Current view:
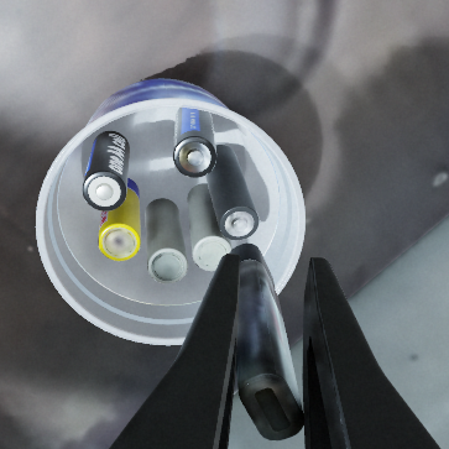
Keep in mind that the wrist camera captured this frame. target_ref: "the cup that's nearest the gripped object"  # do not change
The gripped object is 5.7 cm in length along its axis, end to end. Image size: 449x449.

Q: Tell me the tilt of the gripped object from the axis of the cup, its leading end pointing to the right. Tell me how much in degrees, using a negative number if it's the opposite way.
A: 5
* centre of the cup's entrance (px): (175, 233)
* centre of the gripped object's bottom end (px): (250, 268)
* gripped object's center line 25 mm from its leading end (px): (258, 319)
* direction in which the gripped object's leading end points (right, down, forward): [-0.08, -0.48, 0.88]
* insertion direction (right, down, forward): [-0.17, -0.46, 0.87]
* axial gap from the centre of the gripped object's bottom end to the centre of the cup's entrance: 30 mm
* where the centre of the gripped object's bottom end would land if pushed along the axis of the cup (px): (235, 225)
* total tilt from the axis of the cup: 5 degrees
